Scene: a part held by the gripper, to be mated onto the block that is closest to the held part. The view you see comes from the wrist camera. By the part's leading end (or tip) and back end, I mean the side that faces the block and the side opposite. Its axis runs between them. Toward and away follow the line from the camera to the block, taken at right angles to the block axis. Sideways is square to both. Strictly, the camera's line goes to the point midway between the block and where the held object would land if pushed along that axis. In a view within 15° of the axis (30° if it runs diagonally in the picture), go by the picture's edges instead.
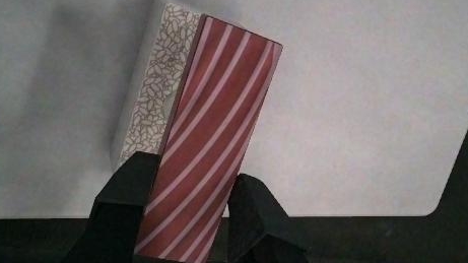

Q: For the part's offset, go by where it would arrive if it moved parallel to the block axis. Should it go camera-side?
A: No.

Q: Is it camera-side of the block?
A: Yes.

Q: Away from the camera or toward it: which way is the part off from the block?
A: toward

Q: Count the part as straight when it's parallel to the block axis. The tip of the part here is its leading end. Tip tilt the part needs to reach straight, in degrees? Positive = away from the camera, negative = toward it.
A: -8.6°

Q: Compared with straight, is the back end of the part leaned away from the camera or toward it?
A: Toward the camera

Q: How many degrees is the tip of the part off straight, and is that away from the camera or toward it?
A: 8.6°, away from the camera
